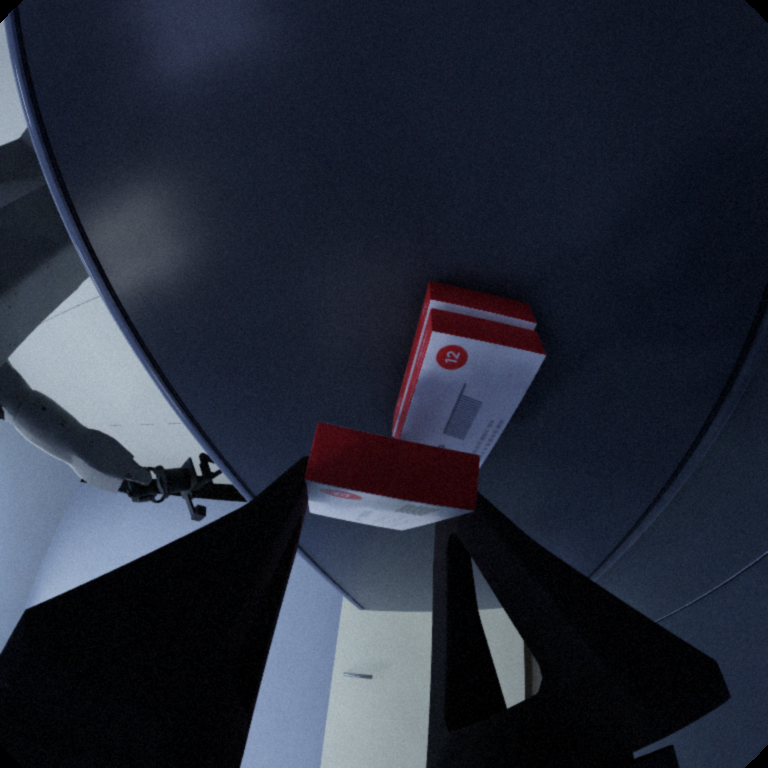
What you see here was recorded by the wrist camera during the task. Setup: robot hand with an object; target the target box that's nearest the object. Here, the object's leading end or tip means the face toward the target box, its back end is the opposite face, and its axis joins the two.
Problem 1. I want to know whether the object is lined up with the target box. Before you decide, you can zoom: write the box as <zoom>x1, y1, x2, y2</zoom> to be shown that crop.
<zoom>210, 220, 670, 680</zoom>
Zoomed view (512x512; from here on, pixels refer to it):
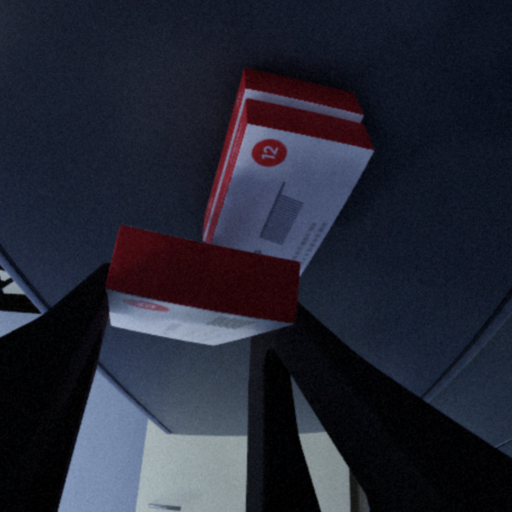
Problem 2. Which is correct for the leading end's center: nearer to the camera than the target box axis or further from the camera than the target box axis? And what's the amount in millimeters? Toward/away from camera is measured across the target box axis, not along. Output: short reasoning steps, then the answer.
Leading end at (185, 280), target box at (276, 222)
Gap along the axis ≈ 24.2 mm
Pushed straight on, it lands at (192, 213)
Its miss has a component of 8.2 px nearer to the camera
Scale that way ≈ 2.17 px/mm
Offset = 8.2 / 2.17 = 3.8 mm
So: Nearer, 3.8 mm
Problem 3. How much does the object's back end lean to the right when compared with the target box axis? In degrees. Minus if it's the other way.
-6
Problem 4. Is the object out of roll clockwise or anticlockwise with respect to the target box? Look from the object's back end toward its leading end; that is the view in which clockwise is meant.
Clockwise
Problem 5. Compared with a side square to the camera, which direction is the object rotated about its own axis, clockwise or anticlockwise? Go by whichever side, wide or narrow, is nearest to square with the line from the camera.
Clockwise
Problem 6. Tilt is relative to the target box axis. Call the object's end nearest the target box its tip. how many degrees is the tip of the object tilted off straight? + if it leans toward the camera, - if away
+18°
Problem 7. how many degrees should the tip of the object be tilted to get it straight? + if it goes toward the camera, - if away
-18°
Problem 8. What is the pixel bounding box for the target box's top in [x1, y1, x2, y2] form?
[199, 122, 377, 286]
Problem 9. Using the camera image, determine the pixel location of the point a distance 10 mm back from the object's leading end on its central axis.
(179, 317)
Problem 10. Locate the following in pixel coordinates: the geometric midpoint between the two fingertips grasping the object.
(188, 295)
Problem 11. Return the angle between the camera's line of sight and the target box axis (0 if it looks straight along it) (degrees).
49°
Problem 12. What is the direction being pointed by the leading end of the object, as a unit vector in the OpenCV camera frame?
[0.16, -0.87, 0.46]
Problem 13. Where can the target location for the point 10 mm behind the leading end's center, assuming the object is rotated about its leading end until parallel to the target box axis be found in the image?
(181, 313)
